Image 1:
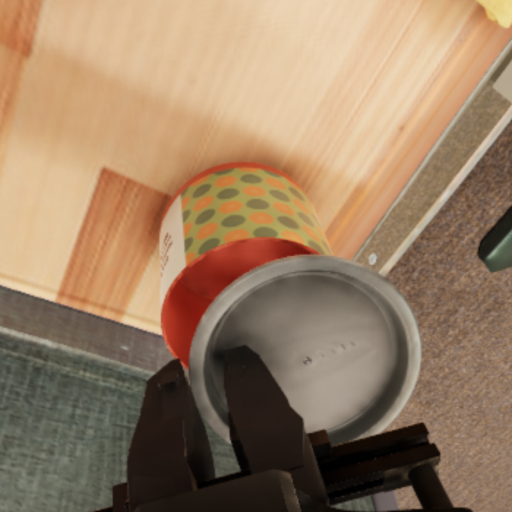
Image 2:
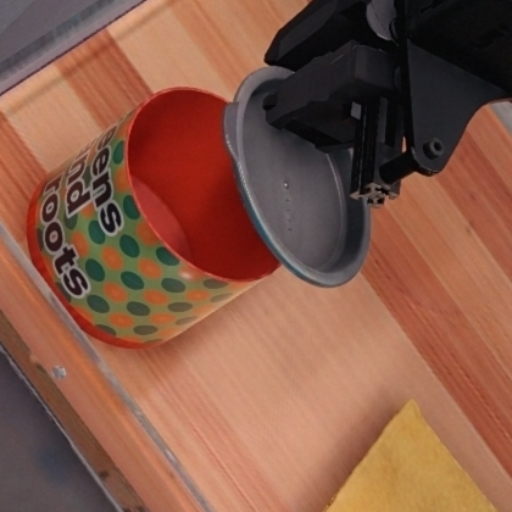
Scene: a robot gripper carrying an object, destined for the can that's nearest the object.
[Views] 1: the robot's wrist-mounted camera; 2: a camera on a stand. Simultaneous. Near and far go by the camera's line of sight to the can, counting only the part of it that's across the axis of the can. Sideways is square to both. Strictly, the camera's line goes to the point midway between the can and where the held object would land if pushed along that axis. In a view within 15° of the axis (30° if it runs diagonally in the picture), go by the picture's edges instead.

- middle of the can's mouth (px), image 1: [256, 321]
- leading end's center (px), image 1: [303, 360]
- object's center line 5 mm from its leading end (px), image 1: [305, 368]
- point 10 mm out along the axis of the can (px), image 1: [259, 340]
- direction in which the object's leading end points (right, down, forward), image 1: [-0.07, -0.50, 0.86]
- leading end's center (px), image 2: [286, 182]
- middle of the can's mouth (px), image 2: [213, 183]
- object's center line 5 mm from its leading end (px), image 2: [300, 177]
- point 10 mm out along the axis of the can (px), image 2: [233, 169]
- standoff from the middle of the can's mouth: 28.8 mm
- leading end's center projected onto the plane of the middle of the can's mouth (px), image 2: [226, 222]
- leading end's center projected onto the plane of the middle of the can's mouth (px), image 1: [286, 300]
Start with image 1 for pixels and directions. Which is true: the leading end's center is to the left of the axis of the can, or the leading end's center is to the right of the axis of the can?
right
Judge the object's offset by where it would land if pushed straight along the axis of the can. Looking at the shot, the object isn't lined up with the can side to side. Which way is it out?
Right
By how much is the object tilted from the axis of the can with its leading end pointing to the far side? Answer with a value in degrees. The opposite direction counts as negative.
16
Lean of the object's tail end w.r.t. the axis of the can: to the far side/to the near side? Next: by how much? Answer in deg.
16 degrees to the near side
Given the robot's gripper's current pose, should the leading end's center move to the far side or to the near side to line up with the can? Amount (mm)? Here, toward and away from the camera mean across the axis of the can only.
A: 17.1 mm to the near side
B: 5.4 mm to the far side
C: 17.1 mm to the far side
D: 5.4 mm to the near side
B
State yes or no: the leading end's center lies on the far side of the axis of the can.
no
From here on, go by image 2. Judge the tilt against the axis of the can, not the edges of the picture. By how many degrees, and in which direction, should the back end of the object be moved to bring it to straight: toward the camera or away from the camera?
11°, toward the camera
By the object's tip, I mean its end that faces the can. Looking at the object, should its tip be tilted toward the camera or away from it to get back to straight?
away
